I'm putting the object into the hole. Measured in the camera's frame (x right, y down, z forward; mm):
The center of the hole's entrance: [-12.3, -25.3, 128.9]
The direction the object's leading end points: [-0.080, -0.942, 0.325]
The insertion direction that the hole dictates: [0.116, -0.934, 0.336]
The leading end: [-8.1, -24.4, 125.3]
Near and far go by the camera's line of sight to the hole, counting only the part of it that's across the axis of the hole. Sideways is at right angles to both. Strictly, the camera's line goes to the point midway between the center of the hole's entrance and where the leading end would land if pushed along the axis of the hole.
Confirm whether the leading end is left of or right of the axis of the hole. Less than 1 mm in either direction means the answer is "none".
Right
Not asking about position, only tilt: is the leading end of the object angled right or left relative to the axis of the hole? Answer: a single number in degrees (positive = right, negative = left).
-11
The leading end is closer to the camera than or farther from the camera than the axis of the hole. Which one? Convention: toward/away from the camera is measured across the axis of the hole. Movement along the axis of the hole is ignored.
Closer
